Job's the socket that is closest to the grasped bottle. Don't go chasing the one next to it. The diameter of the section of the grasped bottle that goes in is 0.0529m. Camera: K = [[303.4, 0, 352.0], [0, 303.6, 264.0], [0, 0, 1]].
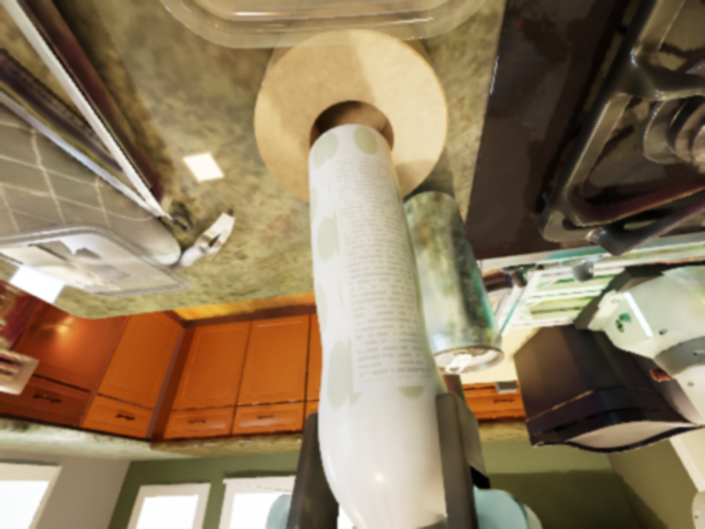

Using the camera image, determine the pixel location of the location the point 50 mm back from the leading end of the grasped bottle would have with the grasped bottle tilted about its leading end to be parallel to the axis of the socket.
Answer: (352, 214)
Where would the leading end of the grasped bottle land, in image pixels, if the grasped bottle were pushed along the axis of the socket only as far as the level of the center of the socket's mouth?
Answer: (349, 154)
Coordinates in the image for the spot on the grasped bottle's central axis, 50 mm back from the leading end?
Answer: (357, 219)
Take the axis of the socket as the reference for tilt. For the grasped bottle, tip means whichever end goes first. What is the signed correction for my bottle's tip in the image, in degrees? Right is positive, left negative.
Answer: 3°
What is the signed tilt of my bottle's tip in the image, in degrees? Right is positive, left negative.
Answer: -3°
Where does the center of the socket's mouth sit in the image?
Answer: (351, 143)
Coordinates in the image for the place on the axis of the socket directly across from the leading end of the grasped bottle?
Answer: (352, 148)
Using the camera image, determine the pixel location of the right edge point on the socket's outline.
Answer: (394, 141)
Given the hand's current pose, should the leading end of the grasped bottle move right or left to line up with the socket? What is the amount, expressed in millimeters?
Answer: right, 1.6 mm
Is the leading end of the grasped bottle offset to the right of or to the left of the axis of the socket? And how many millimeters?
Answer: left, 1.6 mm
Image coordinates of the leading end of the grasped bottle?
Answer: (349, 159)
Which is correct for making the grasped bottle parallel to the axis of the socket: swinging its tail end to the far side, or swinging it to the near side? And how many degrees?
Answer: near side, 5°
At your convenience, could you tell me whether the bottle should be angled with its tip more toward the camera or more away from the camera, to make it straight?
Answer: Away
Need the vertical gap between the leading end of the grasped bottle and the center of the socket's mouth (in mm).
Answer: 5.1 mm
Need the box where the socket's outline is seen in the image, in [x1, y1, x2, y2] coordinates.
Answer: [309, 100, 394, 178]
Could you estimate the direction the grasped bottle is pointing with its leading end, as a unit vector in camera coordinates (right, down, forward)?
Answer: [-0.09, -0.85, 0.52]
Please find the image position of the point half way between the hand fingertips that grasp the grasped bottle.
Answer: (384, 403)
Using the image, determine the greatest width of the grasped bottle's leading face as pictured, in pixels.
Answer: 81 px
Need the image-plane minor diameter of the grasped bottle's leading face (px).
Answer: 65 px
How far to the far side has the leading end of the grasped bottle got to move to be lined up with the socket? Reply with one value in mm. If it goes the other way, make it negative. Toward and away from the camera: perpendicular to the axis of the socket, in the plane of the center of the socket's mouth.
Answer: -7.8
